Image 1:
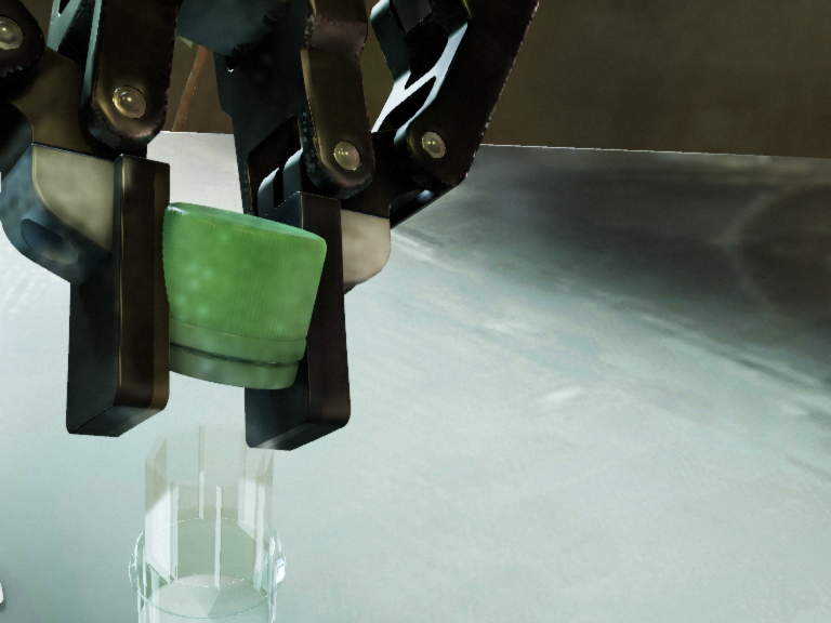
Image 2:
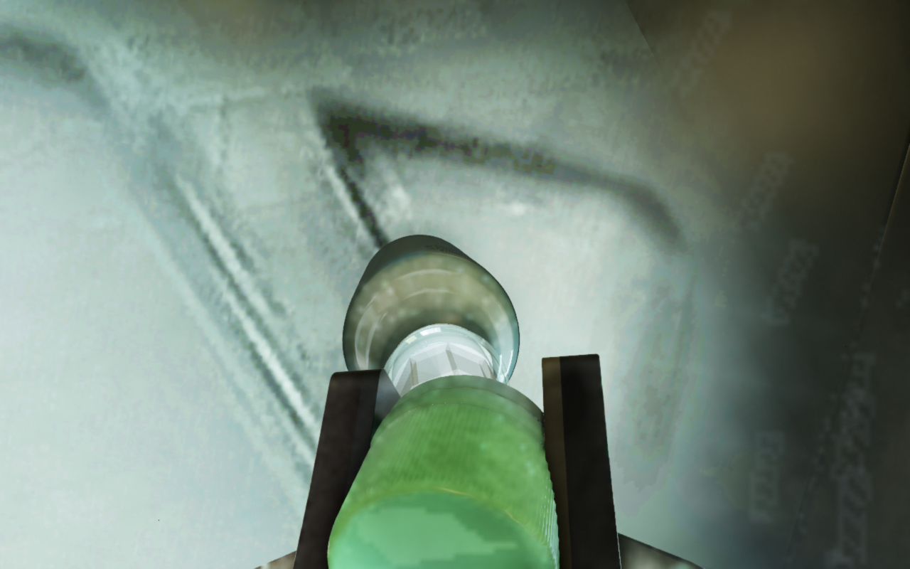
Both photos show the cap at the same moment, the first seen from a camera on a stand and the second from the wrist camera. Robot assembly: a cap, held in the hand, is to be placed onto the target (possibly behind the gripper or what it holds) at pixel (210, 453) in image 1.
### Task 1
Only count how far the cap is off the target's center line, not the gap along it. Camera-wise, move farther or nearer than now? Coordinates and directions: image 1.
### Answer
Farther

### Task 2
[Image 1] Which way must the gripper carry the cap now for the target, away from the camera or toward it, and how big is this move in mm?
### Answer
Away from the camera, 3 mm.

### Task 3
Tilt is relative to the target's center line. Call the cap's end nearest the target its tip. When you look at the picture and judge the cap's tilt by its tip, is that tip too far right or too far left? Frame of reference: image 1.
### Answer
The tip is too far left.

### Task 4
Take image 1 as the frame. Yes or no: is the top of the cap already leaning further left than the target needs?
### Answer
no

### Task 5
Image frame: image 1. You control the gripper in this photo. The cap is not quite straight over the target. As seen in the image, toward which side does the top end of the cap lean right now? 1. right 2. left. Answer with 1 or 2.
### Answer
1

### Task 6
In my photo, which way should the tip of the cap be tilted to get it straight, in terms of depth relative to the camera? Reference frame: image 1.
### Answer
Away from the camera

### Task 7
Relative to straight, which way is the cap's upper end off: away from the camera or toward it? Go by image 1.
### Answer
Its upper end is off away from the camera.

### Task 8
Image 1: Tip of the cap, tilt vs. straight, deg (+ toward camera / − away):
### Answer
16°
